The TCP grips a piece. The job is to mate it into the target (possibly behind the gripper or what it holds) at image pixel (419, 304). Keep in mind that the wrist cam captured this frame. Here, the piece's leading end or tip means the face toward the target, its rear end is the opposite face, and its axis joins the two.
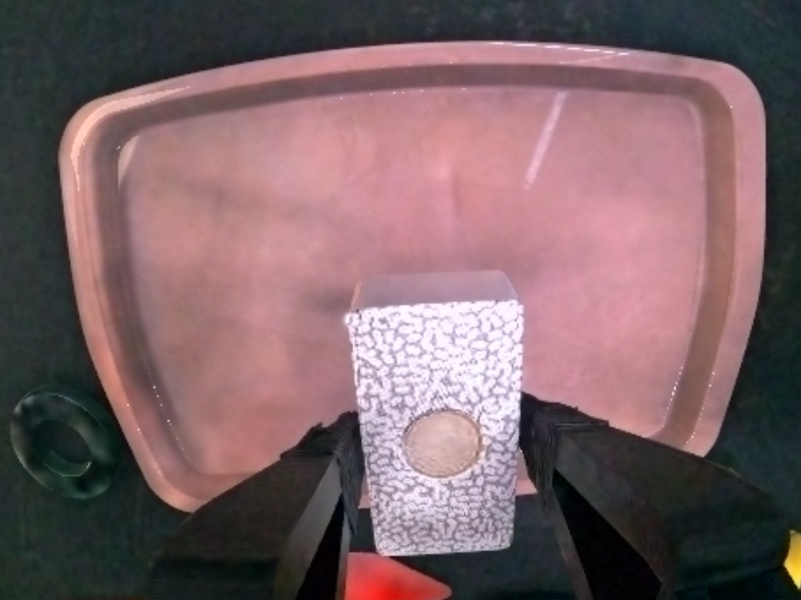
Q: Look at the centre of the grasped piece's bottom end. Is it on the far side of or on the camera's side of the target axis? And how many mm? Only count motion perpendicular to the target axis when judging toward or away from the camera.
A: Far side, 15.8 mm
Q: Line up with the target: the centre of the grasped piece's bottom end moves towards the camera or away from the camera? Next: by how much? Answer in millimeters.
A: Towards, 15.8 mm
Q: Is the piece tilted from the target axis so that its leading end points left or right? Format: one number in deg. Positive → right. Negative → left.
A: +2
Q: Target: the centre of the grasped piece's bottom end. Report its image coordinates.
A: (437, 401)
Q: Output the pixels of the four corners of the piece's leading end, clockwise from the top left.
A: (355, 277), (507, 269), (501, 500), (379, 507)
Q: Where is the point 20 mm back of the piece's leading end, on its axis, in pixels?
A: (441, 444)
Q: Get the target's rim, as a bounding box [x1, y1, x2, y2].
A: [61, 88, 741, 498]
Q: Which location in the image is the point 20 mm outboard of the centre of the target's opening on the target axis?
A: (424, 330)
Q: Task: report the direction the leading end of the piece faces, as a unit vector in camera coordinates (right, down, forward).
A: [-0.03, -0.48, 0.87]
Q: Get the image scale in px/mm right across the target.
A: 3.3
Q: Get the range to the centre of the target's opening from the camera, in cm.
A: 17.4 cm
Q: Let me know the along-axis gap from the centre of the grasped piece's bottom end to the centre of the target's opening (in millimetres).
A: 31.3 mm
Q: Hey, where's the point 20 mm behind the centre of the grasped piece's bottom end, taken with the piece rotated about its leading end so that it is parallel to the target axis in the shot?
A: (444, 444)
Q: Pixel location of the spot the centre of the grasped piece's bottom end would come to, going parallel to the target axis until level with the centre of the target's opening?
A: (428, 351)
